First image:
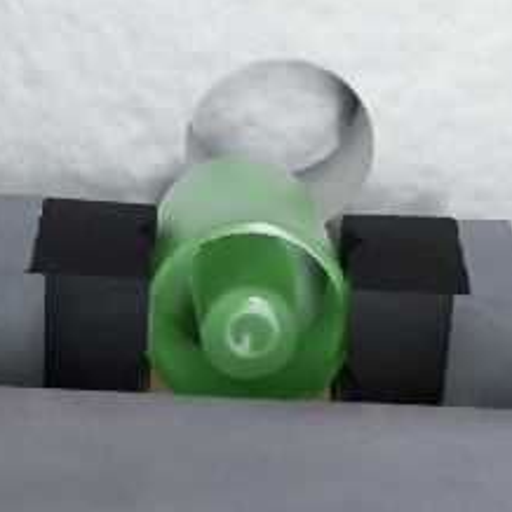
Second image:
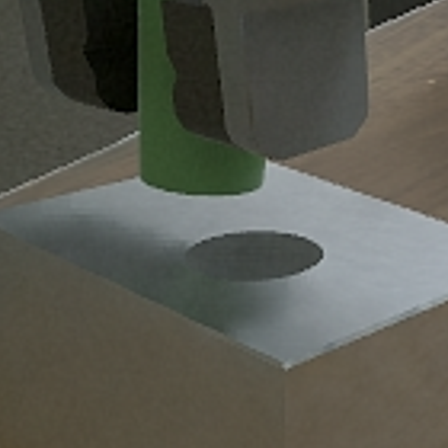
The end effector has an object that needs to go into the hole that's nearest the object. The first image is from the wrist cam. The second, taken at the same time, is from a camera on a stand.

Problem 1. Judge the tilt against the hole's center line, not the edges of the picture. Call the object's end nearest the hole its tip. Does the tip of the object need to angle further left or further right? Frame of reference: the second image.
Further right
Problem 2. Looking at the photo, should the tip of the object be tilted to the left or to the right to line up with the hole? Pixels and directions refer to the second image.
To the right.
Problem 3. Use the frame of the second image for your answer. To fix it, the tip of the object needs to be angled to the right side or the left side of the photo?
It needs to be angled to the right side.
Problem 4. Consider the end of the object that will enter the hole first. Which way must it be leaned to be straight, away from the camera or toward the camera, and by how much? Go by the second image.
Away from the camera, 3°
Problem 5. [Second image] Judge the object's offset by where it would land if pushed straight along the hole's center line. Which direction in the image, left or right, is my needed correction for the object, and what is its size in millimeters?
Right, 6 mm
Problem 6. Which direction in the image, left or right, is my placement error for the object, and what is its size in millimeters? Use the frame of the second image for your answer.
Left, 6 mm
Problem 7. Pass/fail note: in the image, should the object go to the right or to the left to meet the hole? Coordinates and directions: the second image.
To the right
